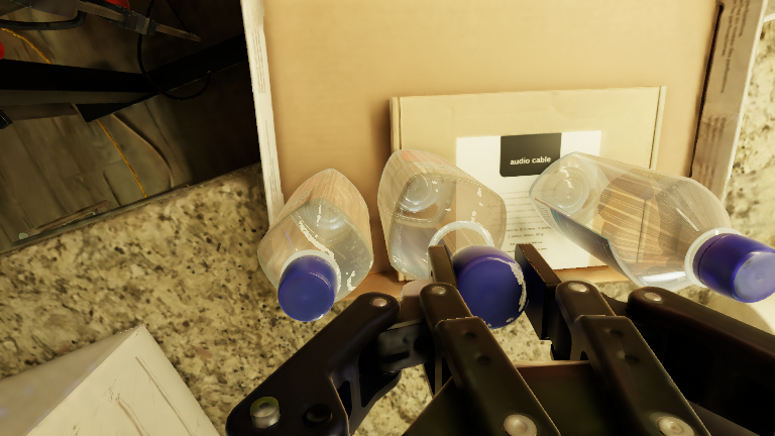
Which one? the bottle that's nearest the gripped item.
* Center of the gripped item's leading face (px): [478, 279]
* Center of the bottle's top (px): [471, 269]
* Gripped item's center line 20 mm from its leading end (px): [490, 292]
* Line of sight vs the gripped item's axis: 18 degrees
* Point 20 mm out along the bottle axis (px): [485, 289]
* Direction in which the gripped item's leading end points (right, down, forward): [0.01, -0.09, 1.00]
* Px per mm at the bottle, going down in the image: 2.1
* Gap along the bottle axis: 11 mm
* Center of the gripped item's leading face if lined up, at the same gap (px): [478, 279]
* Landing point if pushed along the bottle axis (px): [471, 268]
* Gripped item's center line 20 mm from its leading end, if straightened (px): [494, 302]

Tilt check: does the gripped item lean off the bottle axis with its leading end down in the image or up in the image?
Down

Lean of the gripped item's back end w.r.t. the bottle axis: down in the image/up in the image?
Up

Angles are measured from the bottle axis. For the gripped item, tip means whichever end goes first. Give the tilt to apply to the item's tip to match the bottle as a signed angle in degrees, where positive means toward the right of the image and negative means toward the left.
-5°

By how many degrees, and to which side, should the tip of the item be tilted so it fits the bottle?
5° to the left
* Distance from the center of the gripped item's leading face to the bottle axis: 0 mm
